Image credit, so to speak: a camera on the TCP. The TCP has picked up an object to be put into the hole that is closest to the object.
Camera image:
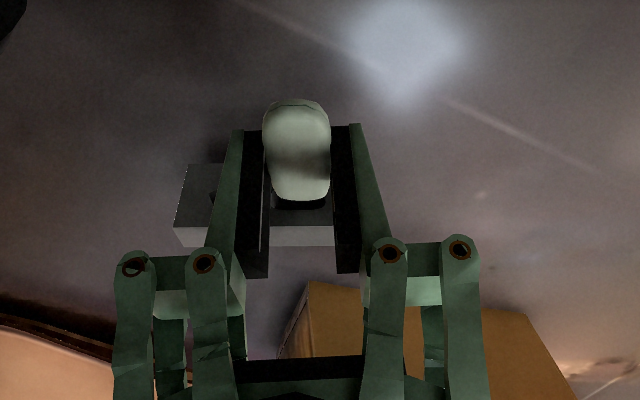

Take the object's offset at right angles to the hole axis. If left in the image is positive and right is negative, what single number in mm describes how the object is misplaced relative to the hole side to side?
-2.2 mm

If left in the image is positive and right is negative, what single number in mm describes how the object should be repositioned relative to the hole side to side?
+2.2 mm

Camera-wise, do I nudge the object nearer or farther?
farther

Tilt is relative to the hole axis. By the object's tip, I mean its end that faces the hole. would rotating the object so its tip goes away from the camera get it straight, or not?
no

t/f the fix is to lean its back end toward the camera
false

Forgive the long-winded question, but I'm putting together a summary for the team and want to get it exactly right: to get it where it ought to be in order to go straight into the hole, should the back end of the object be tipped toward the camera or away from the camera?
Away
